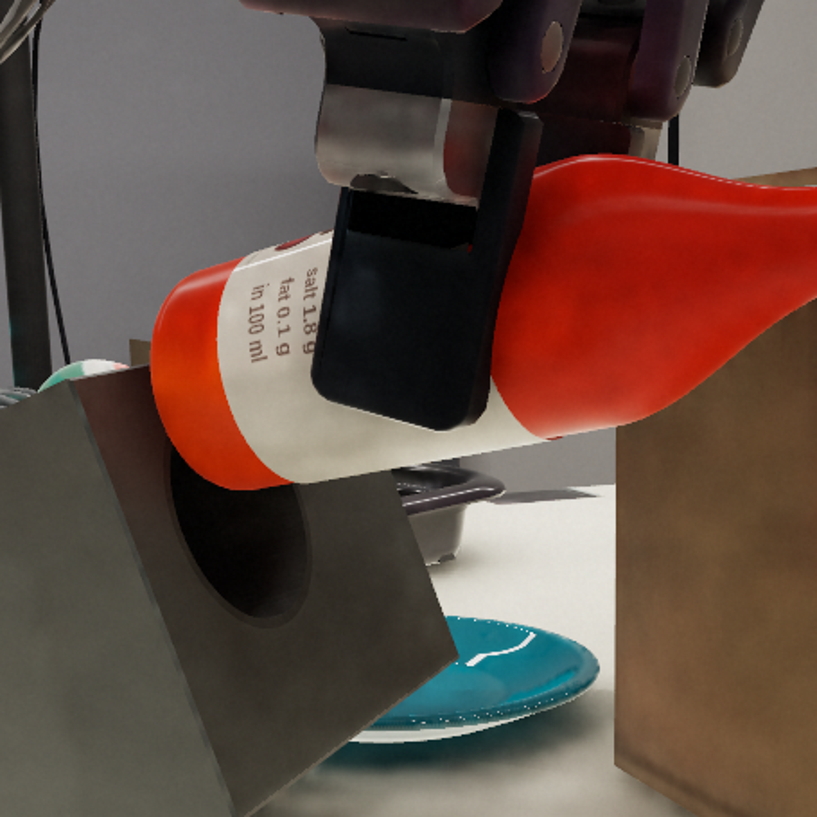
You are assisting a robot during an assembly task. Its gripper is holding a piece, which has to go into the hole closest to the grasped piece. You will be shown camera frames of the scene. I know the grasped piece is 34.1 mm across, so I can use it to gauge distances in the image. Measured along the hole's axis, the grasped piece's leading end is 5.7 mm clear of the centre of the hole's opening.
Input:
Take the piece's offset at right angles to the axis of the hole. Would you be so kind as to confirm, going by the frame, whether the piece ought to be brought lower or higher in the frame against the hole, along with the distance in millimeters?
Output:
Lower, 19.4 mm
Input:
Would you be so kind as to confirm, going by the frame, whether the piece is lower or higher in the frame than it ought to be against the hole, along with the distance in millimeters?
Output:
Higher, 19.4 mm
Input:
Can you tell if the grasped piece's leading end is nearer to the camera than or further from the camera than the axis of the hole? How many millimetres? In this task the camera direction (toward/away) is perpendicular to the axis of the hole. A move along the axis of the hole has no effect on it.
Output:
3.4 mm nearer
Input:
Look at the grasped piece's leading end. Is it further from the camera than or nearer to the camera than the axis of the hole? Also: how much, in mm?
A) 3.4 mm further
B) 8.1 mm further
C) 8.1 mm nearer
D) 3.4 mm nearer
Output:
D
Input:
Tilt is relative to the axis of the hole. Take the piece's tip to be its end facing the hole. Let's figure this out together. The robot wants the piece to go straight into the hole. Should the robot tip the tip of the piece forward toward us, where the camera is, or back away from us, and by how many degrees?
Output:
Forward toward us, 6 degrees.
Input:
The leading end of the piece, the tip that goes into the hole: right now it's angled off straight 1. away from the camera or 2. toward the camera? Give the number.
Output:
1
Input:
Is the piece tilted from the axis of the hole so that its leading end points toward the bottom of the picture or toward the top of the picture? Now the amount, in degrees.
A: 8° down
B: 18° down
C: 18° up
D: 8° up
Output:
D
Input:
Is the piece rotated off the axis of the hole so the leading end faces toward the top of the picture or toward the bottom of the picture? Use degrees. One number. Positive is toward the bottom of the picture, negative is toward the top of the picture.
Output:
-8
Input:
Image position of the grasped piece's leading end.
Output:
(213, 385)
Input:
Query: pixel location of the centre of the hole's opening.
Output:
(242, 510)
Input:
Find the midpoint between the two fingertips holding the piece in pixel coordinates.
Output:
(454, 400)
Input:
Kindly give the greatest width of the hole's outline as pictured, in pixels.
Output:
223
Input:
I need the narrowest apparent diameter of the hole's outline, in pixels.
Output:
119
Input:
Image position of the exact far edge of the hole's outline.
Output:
(292, 486)
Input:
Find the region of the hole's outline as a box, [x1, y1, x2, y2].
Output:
[170, 405, 306, 618]
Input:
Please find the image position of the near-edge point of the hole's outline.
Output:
(184, 538)
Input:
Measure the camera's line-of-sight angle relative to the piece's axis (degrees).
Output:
53
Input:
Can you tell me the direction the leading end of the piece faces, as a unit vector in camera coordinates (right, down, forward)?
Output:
[-0.79, 0.11, 0.61]
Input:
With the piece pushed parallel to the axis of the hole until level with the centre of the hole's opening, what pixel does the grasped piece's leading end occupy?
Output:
(184, 398)
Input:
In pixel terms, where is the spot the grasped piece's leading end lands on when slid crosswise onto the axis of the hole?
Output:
(271, 499)
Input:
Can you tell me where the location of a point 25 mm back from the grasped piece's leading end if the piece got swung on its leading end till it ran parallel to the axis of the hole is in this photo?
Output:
(351, 324)
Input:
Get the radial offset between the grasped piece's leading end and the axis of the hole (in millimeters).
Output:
19.7
